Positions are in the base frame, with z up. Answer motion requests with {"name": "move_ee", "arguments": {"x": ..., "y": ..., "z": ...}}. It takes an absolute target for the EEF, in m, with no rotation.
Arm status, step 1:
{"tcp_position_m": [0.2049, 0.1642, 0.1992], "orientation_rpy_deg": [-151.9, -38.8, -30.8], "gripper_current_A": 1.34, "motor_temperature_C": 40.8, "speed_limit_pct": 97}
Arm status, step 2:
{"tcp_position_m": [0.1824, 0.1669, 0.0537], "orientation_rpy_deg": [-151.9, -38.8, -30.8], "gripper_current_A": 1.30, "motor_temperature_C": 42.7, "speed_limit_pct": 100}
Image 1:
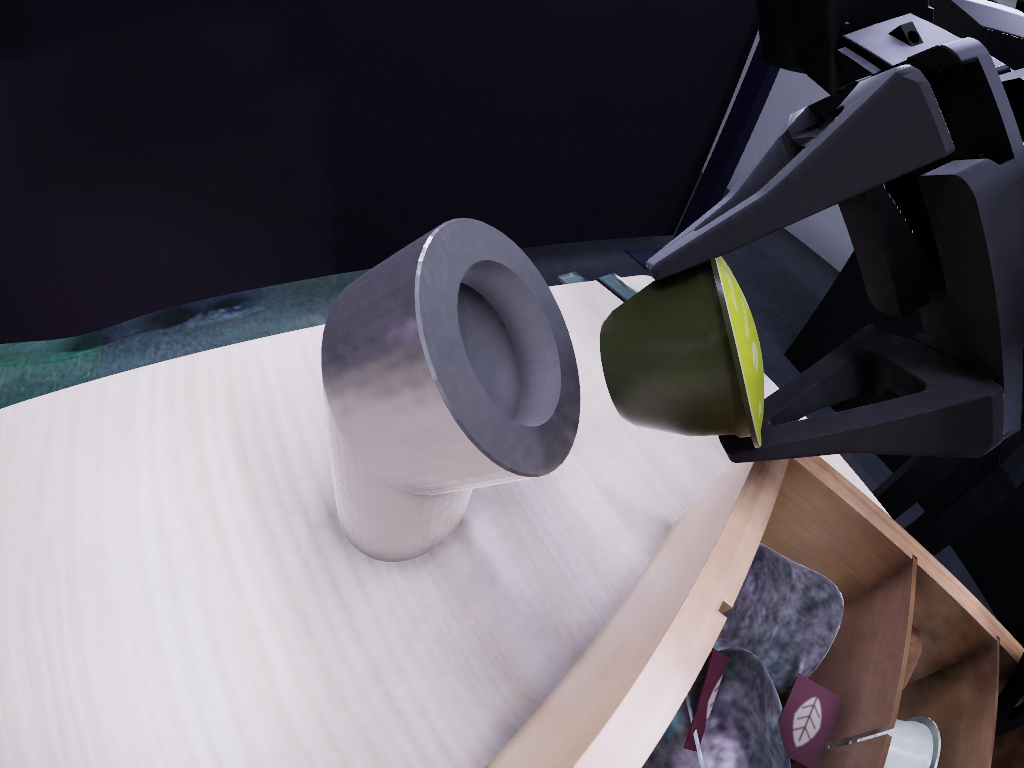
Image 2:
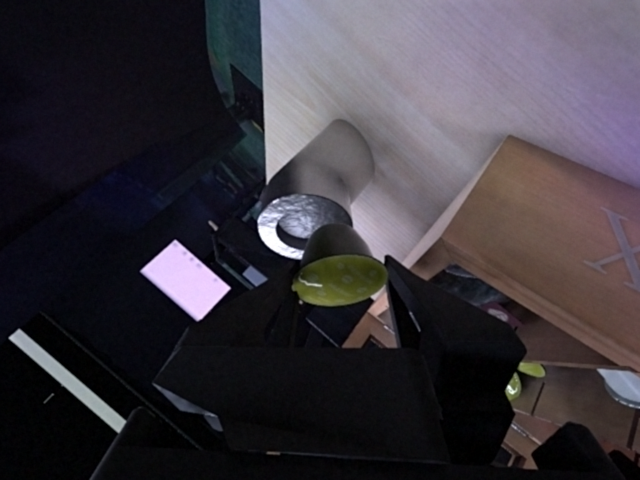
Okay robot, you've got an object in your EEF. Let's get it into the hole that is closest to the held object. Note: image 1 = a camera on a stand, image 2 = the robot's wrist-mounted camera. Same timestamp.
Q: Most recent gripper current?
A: 1.30 A
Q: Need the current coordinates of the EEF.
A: [0.1824, 0.1669, 0.0537]
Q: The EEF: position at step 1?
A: [0.2049, 0.1642, 0.1992]
